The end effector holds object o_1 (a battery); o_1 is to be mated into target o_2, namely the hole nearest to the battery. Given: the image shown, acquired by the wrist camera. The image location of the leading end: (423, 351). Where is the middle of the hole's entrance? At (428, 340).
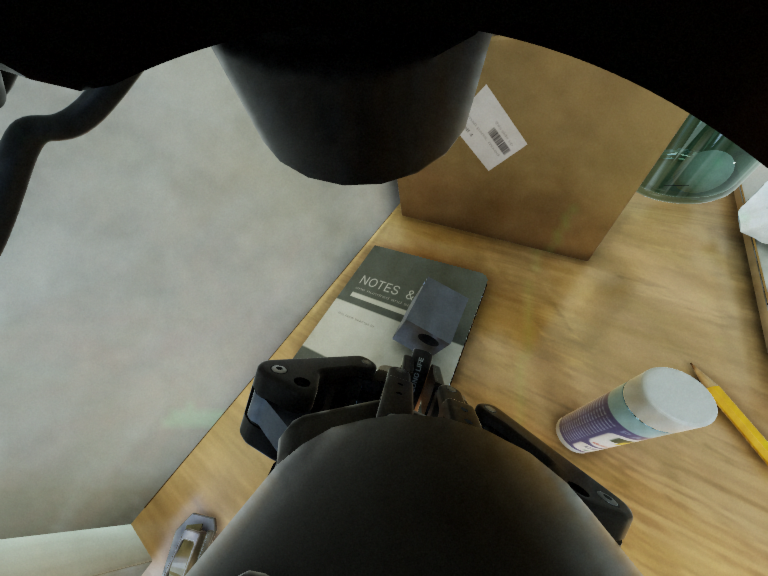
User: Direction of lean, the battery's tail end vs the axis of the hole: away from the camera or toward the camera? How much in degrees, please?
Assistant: away, 10.3 degrees

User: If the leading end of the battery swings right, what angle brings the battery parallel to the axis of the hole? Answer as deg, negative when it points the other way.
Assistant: 8.4

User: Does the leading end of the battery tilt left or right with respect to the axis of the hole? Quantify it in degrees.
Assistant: left, 8.4 degrees

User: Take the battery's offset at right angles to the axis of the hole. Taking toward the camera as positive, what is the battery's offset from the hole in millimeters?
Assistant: -6 mm
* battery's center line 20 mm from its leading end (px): (415, 380)
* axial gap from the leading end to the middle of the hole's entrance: 7 mm
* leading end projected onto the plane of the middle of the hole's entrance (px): (427, 343)
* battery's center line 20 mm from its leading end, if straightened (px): (411, 377)
